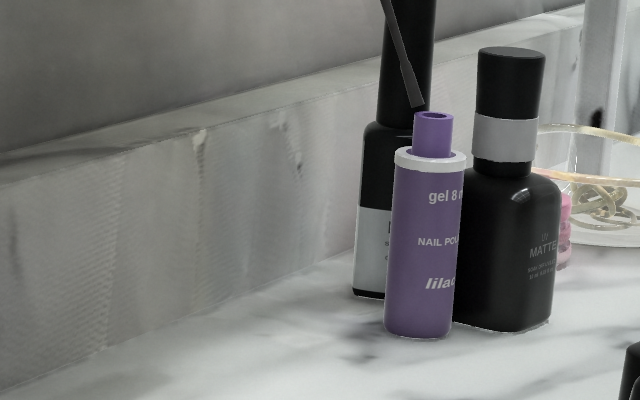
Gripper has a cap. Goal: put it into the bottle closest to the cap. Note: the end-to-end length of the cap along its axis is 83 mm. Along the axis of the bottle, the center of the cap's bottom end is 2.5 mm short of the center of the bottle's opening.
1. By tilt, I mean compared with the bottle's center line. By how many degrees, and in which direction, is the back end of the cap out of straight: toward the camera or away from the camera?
8°, away from the camera

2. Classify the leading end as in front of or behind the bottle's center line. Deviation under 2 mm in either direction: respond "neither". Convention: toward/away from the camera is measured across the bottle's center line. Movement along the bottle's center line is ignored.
neither

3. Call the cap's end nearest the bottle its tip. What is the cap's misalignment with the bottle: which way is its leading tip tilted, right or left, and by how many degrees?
Right, 22 degrees

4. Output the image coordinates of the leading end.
(418, 105)

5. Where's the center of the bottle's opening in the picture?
(434, 115)

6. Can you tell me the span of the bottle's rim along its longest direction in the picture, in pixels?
25 px

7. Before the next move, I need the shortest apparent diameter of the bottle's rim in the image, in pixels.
5 px

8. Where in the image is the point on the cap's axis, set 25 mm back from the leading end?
(391, 20)

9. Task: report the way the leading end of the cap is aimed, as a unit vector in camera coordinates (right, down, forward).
[0.30, 0.95, 0.07]

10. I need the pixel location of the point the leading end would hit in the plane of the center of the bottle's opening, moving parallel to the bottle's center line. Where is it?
(417, 114)

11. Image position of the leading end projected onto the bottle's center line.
(434, 106)
